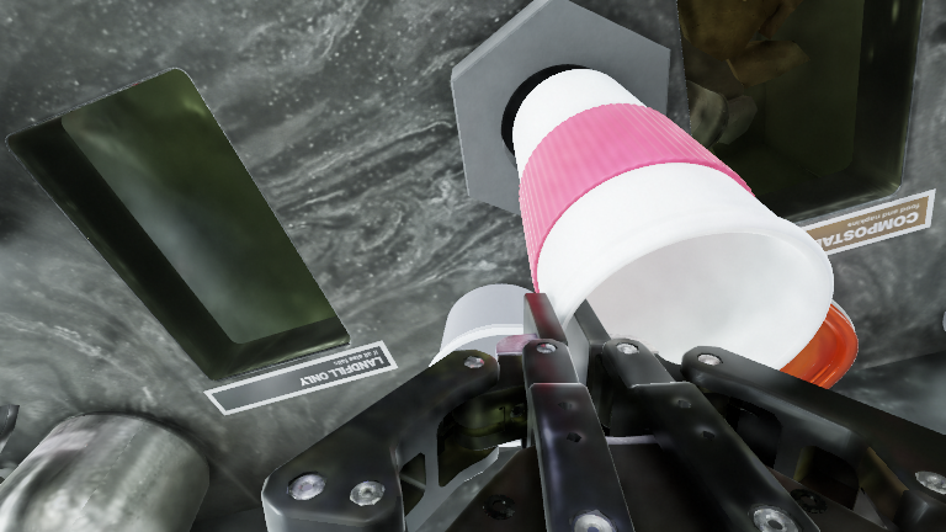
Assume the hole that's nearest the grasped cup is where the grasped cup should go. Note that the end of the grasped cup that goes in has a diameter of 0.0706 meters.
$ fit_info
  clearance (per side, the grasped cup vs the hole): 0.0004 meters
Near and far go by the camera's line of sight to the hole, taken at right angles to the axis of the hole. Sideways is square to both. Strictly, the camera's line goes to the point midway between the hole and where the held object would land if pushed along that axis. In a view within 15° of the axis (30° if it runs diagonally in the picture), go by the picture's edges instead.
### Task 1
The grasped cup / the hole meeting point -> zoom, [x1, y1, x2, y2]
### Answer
[350, 0, 830, 480]
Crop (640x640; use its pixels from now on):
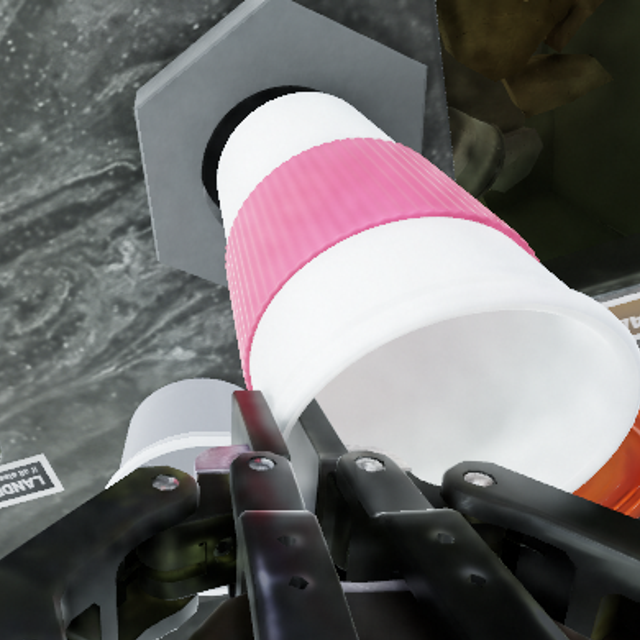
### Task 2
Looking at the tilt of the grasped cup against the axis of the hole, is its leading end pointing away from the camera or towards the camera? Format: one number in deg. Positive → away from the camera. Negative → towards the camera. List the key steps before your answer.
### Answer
If it were straight, the grasped cup would be seen about 20° from end-on
It's seen about 28° from end-on
Its back end leans 28 - 20 = 8° away from the camera, so its leading end points towards the camera
Answer: -8
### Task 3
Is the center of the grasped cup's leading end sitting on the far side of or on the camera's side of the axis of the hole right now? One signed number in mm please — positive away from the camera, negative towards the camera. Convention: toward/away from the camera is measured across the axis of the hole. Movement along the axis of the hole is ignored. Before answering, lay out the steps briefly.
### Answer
Leading end at [294, 171], hole at [282, 171]
Gap along the axis ≈ 9.2 mm
Pushed straight in, it lands at [291, 165]
Its miss has a component of 0.8 px towards the camera
Scale that way ≈ 2.17 px/mm
Offset = 0.8 / 2.17 = 0.4 mm
Answer: -0.4
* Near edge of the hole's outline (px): [241, 101]
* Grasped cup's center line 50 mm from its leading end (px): [326, 228]
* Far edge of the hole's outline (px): [319, 234]
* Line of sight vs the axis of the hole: 19°
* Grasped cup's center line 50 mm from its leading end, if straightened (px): [318, 210]
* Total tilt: 9°
